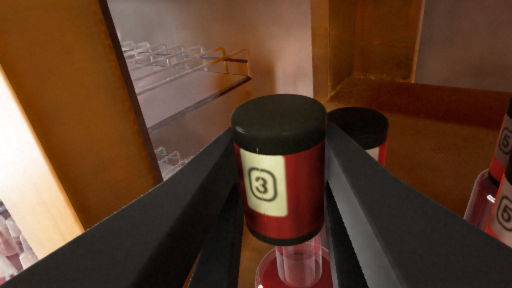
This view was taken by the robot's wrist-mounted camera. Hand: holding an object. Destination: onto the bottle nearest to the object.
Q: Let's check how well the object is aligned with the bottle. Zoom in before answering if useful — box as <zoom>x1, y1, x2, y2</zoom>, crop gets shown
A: <zoom>160, 48, 400, 288</zoom>
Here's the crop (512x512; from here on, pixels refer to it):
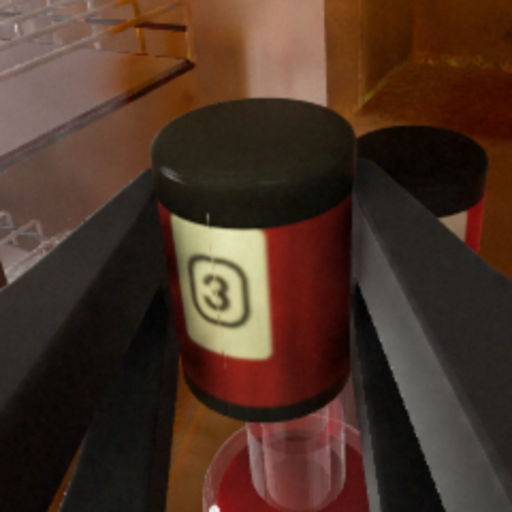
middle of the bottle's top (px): [294, 414]
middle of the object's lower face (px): [265, 359]
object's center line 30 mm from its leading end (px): [252, 147]
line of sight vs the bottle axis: 43 deg
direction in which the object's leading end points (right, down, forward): [0.09, 0.87, 0.49]
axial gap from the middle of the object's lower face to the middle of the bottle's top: 8.7 mm
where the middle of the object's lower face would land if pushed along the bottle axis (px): [269, 407]
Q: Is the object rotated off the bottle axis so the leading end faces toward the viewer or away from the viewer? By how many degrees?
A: toward, 1 deg
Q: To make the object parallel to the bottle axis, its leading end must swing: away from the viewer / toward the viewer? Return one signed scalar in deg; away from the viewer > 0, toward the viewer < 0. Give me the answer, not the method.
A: 1
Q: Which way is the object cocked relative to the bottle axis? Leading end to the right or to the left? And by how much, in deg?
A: left, 1 deg
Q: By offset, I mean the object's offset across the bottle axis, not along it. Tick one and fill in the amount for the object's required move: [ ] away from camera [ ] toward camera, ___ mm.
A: Toward camera, 1.5 mm
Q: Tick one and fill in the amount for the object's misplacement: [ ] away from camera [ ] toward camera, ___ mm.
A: Away from camera, 1.5 mm
